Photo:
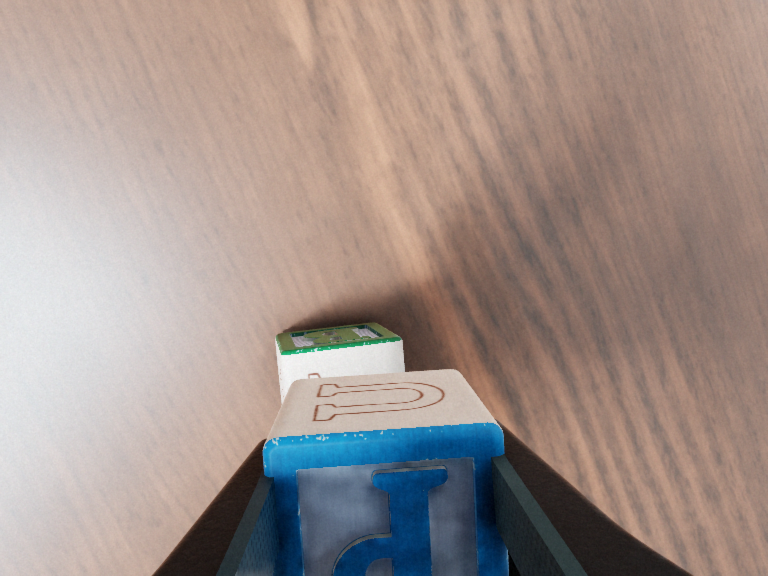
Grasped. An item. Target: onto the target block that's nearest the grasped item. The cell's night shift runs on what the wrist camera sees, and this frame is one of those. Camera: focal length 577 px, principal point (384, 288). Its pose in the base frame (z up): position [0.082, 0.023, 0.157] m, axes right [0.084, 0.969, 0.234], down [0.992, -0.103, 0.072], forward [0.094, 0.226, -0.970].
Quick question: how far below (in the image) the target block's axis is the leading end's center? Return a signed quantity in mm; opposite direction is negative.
-2

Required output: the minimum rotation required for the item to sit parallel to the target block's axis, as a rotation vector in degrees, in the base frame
[-11, 0, 0]

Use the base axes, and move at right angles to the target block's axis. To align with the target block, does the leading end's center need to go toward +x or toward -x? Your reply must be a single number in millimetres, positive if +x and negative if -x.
2

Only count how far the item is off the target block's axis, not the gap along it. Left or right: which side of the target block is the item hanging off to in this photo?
left

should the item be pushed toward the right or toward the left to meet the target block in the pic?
toward the right

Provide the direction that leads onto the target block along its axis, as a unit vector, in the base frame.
[0.00, 0.00, -1.00]

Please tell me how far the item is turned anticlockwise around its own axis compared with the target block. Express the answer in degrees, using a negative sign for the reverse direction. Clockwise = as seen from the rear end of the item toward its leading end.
-2

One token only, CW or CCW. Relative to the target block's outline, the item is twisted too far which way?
CW

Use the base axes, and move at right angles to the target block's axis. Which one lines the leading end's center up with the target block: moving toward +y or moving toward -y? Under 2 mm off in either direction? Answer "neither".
neither

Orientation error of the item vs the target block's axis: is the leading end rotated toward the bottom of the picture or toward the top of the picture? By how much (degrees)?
1 degree up

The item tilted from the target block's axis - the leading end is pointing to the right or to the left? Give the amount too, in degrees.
11 degrees right

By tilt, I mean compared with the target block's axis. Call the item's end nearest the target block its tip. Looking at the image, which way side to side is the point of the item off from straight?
Right

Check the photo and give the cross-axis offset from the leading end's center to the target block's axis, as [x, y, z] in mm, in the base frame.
[1.8, 1.2, 0.0]

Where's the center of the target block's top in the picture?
(349, 405)

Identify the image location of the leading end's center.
(380, 455)

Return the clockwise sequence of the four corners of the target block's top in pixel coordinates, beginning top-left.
(281, 351), (403, 336), (412, 455), (293, 475)

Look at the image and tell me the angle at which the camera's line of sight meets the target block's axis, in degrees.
19

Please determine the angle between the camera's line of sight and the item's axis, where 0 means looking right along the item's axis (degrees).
22

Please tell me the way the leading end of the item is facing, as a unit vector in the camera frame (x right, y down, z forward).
[-0.05, -0.10, 0.99]

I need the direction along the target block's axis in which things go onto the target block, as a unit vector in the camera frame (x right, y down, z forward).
[-0.23, -0.07, 0.97]

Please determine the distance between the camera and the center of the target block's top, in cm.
14.5 cm

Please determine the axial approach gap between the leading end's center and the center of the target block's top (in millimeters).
40

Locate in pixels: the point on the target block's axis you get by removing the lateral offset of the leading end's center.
(387, 464)

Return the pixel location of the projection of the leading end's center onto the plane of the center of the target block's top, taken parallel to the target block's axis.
(343, 398)

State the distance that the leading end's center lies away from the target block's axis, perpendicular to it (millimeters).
2
